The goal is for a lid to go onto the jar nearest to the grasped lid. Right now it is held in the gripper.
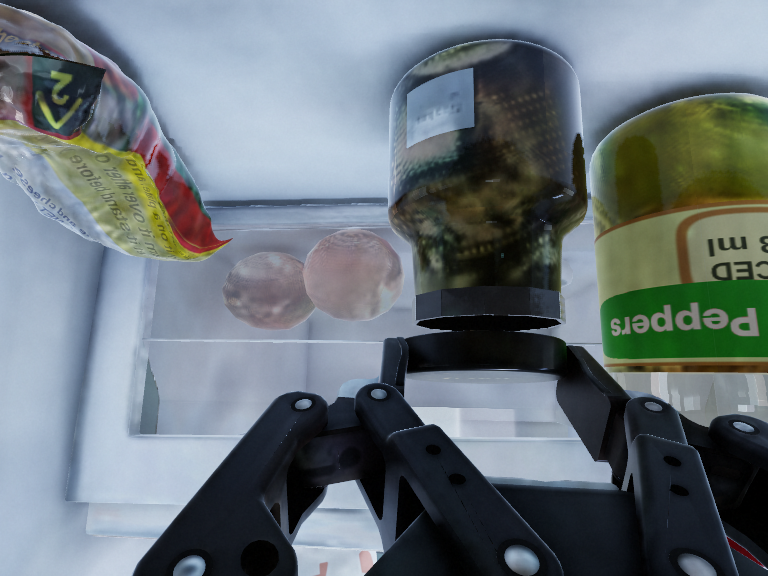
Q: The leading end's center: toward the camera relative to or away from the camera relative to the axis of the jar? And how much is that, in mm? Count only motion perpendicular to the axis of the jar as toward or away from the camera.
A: Unclear from this view: somewhere between 4.0 mm away and 17.0 mm away. A closer look or another angle would help.
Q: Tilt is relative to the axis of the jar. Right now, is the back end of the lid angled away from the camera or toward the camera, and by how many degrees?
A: Toward the camera, 4 degrees
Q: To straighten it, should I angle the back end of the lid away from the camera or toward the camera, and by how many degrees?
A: Away from the camera, 4 degrees
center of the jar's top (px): [486, 324]
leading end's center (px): [478, 344]
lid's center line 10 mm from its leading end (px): [479, 372]
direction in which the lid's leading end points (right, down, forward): [0.03, -0.96, 0.27]
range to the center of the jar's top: 16.6 cm
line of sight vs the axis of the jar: 83 degrees
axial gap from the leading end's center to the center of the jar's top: 6.6 mm
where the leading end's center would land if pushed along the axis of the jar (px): [478, 326]
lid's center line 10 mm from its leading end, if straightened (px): [479, 372]
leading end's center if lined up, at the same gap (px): [486, 343]
